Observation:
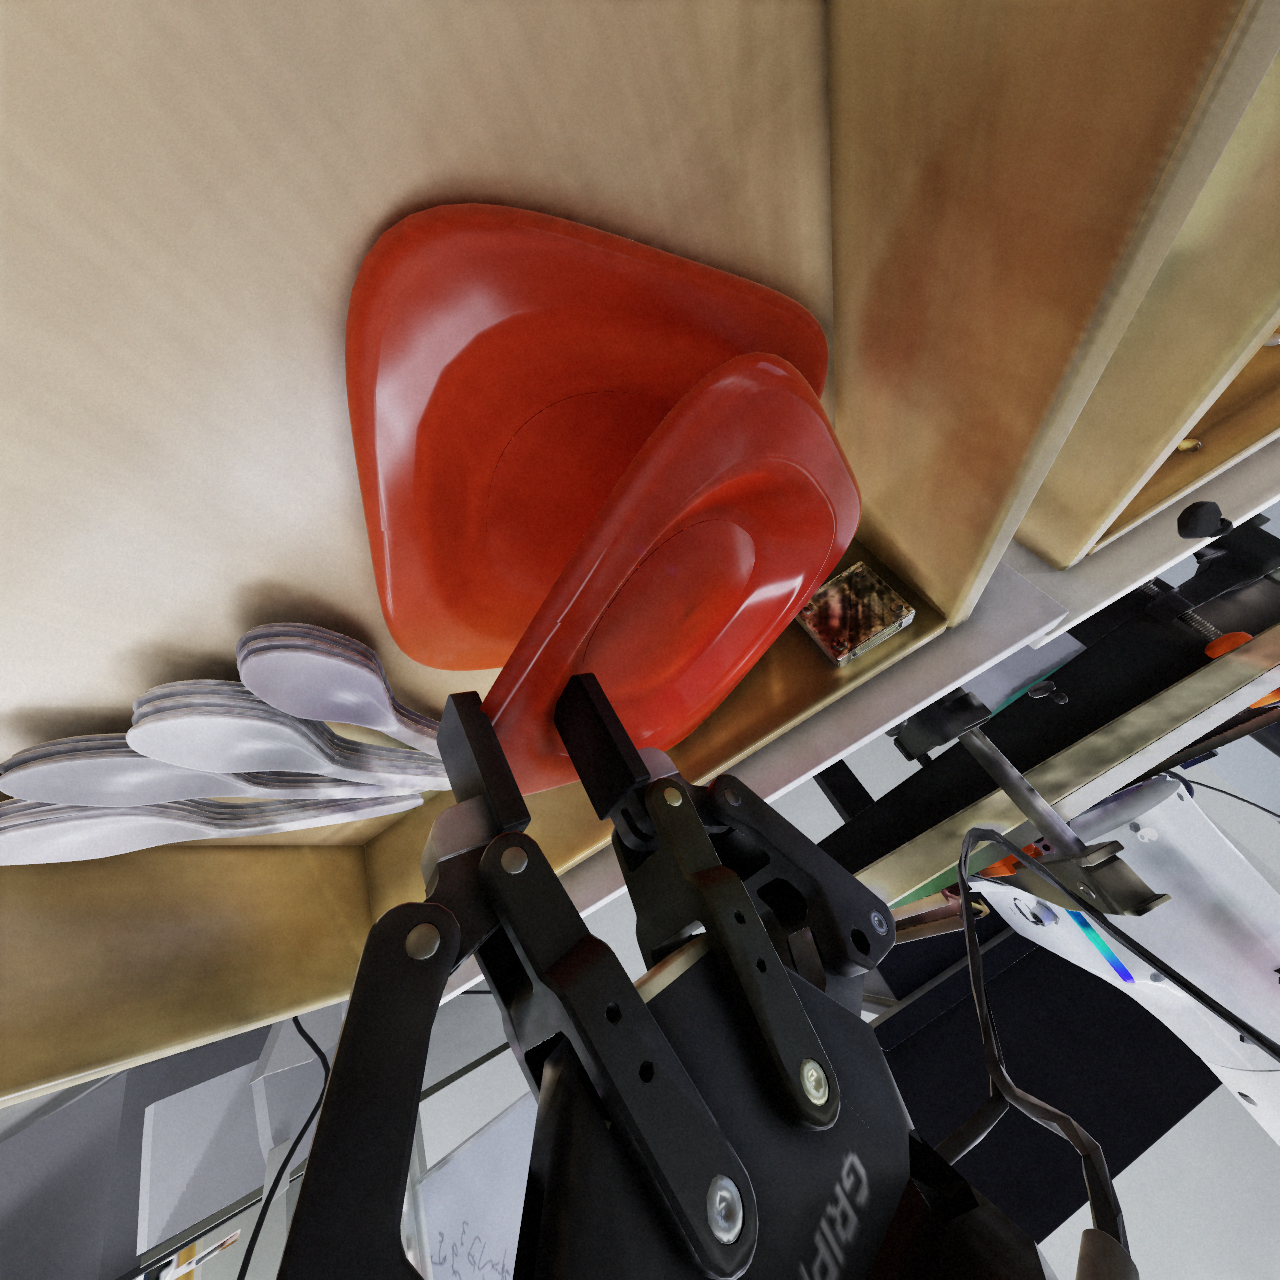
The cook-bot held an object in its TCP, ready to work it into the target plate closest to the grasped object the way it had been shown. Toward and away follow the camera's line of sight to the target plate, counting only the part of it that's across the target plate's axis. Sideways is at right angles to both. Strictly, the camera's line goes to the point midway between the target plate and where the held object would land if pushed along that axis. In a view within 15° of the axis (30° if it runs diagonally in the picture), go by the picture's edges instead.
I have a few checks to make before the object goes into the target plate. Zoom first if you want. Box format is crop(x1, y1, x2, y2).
crop(220, 120, 850, 750)
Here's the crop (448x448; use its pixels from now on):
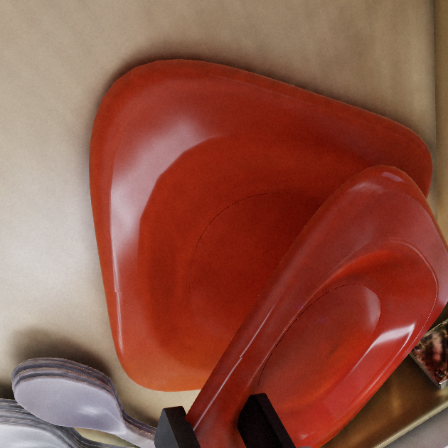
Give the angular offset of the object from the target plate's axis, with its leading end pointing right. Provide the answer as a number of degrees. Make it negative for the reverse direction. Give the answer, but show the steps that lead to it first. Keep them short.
Leading end at [322, 351]
10 mm back along its center line: [335, 363]
If it were straight, that would be at [332, 365]
The difference has a component of 3.9 px right
At about 1.97 px/mm, that's 3.9 / 1.97 = 2.0 mm
Its rear end leans asin(2.0 / 10) = 12° that way, so its leading end points left
Answer: -12
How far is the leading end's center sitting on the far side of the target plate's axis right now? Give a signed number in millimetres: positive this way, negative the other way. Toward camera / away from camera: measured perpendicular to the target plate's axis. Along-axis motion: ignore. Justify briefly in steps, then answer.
Leading end at [322, 351], target plate at [278, 288]
Gap along the axis ≈ 34.6 mm
Pushed straight in, it lands at [294, 310]
Its miss has a component of 27.1 px away from the camera
Scale that way ≈ 1.26 px/mm
Offset = 27.1 / 1.26 = 21.5 mm
Answer: 21.5
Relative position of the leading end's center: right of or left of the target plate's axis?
right
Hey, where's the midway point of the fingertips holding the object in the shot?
[211, 414]
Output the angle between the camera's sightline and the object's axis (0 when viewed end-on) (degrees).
63 deg
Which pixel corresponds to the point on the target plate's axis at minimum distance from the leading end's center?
[307, 332]
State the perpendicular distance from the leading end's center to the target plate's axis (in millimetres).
21.5 mm
